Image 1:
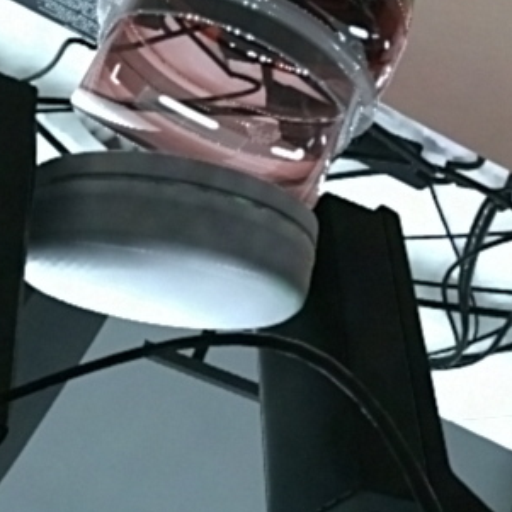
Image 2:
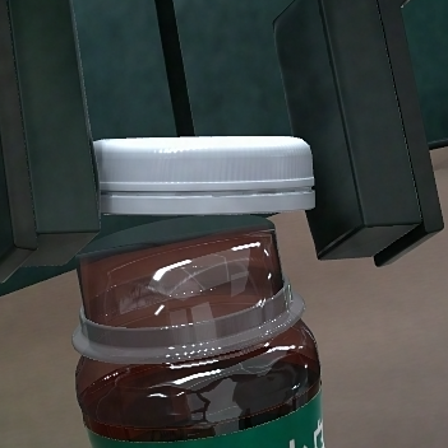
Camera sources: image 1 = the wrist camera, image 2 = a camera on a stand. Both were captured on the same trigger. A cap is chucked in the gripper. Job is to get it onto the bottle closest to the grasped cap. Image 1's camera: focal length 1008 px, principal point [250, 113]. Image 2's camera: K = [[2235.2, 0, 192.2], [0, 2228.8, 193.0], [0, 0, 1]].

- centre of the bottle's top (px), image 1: [192, 153]
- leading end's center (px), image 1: [171, 208]
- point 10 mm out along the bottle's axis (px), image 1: [162, 220]
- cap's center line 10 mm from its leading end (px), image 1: [159, 279]
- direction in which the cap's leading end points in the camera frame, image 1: [0.13, -0.90, 0.42]
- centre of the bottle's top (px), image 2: [174, 241]
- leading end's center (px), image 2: [197, 209]
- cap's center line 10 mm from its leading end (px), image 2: [196, 151]
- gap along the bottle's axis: 6.1 mm
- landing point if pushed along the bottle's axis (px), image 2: [203, 243]
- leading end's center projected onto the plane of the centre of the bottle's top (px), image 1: [188, 169]
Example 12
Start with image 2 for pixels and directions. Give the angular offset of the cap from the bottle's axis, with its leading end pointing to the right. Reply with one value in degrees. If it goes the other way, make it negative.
-8
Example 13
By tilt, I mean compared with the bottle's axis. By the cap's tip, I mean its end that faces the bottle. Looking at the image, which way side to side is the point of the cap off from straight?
Left
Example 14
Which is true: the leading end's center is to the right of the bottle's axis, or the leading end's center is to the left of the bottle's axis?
right
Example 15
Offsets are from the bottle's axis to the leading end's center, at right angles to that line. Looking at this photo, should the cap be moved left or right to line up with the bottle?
It should be moved left.
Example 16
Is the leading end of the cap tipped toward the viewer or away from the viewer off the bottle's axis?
toward
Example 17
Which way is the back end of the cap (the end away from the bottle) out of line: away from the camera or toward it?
Away from the camera
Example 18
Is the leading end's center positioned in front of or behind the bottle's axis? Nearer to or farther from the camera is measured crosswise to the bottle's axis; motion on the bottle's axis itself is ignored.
in front
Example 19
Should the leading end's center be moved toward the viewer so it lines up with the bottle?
no
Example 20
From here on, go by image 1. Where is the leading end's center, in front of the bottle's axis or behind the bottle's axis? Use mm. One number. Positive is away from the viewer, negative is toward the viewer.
+6.5
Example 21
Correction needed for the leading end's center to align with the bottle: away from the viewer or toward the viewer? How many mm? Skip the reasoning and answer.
toward, 6.5 mm
